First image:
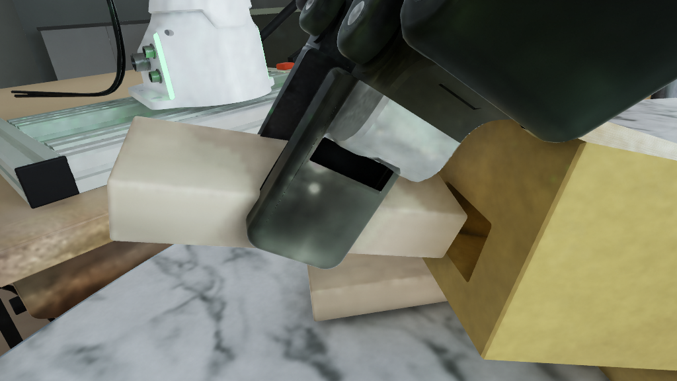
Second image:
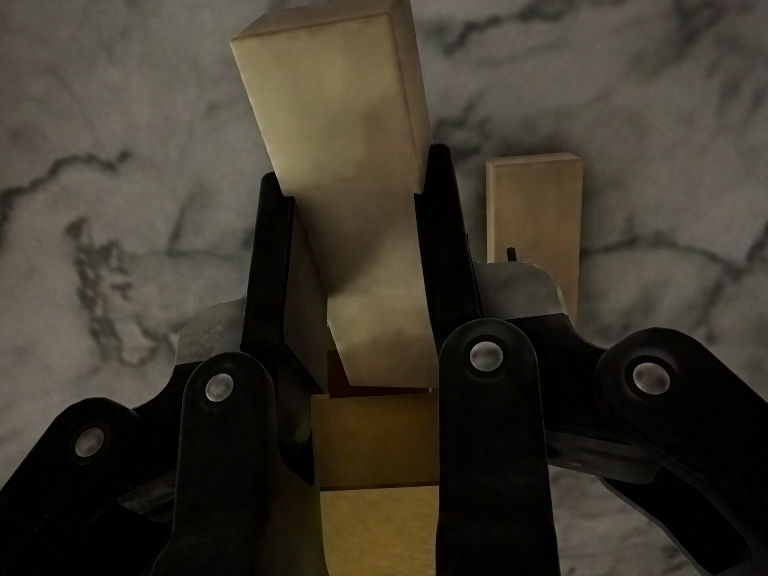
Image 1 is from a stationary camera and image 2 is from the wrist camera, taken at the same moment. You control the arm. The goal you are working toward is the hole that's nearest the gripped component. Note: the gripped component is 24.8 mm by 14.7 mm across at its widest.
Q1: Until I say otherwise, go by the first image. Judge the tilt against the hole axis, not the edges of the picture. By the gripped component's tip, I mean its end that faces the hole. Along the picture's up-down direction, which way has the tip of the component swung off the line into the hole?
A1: Upward
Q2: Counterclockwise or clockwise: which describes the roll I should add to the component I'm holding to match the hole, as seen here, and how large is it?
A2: Counterclockwise, 13°.
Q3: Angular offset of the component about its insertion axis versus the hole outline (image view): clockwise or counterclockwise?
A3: clockwise
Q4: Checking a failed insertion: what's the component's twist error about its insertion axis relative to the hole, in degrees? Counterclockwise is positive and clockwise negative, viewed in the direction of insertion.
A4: -13°
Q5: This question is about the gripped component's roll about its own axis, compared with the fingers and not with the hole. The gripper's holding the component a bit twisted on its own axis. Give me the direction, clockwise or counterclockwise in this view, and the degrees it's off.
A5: Clockwise, 11°
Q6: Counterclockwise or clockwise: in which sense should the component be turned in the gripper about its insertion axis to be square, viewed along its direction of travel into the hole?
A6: Counterclockwise
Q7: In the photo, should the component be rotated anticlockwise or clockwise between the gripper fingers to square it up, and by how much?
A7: It should be rotated 11° anticlockwise between the fingers.
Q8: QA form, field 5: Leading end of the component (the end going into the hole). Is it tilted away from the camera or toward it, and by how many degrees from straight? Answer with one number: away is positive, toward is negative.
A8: 7°
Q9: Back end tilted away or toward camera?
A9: toward
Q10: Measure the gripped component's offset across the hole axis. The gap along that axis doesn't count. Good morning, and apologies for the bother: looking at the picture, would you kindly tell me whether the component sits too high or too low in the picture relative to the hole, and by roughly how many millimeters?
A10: Too high, by 5 mm
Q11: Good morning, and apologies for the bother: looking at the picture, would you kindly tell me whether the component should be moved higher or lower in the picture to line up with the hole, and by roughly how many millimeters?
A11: Lower, by 5 mm
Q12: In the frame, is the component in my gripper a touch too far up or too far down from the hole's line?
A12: up
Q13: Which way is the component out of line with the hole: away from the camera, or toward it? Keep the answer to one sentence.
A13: It is out of line away from the camera.
